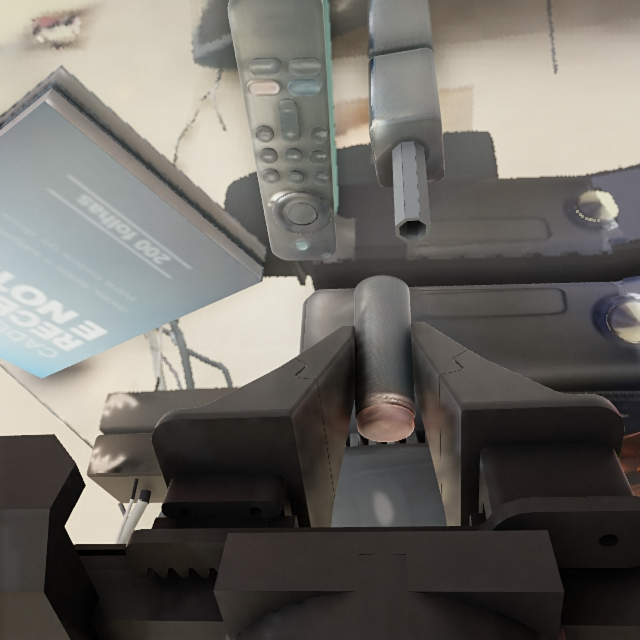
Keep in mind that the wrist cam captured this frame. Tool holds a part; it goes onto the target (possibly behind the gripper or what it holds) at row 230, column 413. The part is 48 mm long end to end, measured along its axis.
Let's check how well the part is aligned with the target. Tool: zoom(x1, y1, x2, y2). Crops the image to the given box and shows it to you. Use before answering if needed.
zoom(240, 140, 540, 440)
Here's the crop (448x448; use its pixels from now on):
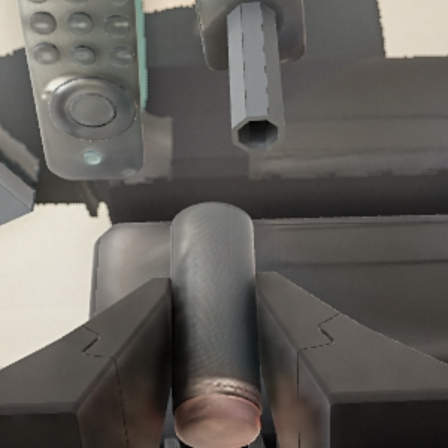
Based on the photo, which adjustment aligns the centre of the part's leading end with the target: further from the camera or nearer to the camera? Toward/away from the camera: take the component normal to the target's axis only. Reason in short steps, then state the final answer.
Leading end at (211, 228), target at (258, 134)
Gap along the axis ≈ 31.6 mm
Pushed straight on, it lands at (209, 119)
Its miss has a component of 18.2 px nearer to the camera
Scale that way ≈ 3.04 px/mm
Offset = 18.2 / 3.04 = 6.0 mm
So: Further
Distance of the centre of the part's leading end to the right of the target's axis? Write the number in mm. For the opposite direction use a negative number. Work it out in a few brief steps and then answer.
Leading end at (211, 228), target at (258, 134)
Gap along the axis ≈ 31.6 mm
Pushed straight on, it lands at (209, 119)
Its miss has a component of 48.3 px to the left
Scale that way ≈ 4.38 px/mm
Offset = 48.3 / 4.38 = 11.0 mm
So: -11.0
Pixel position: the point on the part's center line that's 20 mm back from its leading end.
(213, 308)
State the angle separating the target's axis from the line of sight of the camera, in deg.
47
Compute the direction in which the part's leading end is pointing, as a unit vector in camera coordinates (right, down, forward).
[0.04, -0.81, 0.59]
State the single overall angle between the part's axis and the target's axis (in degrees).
1
